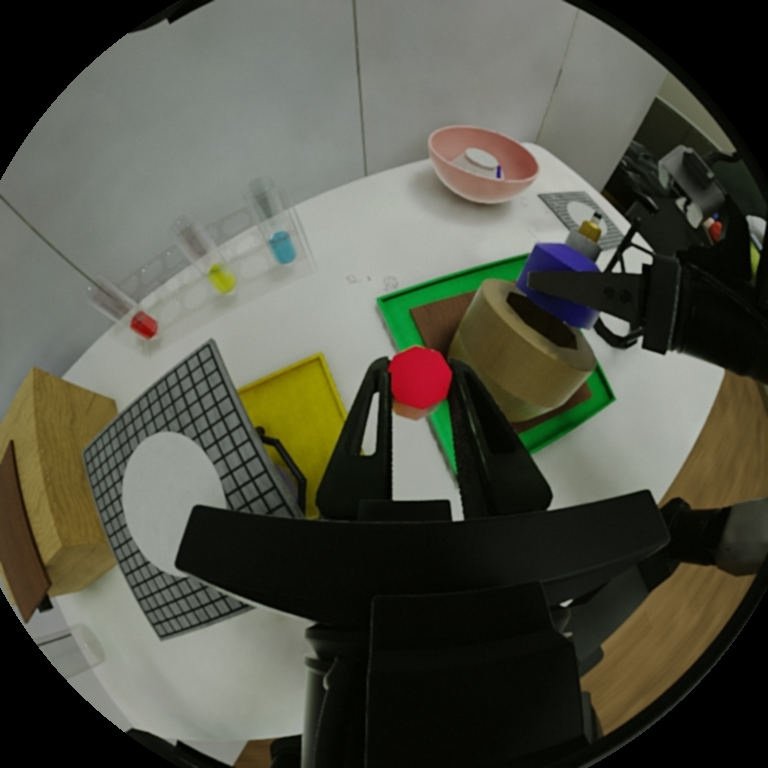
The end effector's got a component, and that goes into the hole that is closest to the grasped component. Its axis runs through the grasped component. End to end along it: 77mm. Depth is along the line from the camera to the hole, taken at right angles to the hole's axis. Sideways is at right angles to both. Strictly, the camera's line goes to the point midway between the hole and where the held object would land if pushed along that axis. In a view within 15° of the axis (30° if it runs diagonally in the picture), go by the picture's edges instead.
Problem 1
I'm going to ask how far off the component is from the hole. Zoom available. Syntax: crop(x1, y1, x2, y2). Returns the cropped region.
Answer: crop(460, 200, 680, 420)
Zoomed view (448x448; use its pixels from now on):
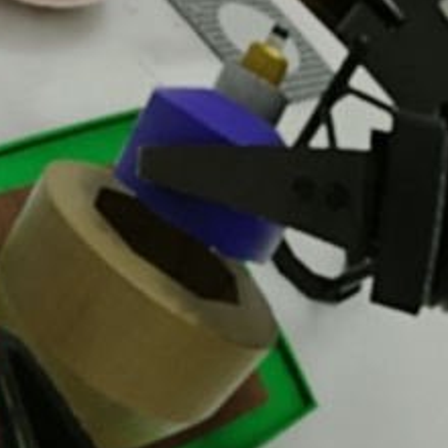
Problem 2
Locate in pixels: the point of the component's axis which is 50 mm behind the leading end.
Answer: (251, 93)
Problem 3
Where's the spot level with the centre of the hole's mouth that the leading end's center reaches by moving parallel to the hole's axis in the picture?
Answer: (168, 241)
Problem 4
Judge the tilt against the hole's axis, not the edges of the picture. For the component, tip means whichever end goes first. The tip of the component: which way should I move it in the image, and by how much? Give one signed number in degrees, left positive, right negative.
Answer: 4°
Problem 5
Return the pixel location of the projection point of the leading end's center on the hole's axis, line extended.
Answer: (190, 211)
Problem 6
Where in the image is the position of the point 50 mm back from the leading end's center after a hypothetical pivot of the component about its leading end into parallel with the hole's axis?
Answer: (259, 98)
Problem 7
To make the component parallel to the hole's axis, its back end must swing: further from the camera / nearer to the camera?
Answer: nearer
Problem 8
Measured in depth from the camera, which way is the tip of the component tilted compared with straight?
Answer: Toward the camera
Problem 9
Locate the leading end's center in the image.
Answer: (189, 210)
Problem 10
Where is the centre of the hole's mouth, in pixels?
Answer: (169, 242)
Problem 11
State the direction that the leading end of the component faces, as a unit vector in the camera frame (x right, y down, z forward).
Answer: [-0.26, 0.72, 0.64]
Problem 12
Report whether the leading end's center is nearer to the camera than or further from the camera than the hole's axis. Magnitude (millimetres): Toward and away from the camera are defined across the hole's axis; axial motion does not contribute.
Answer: Hard to tell from this view: probably between 7 mm nearer and 5 mm further. I'd look again from closer, or from another side.
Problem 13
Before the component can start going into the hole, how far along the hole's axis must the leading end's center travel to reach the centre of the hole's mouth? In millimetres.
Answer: 15 mm
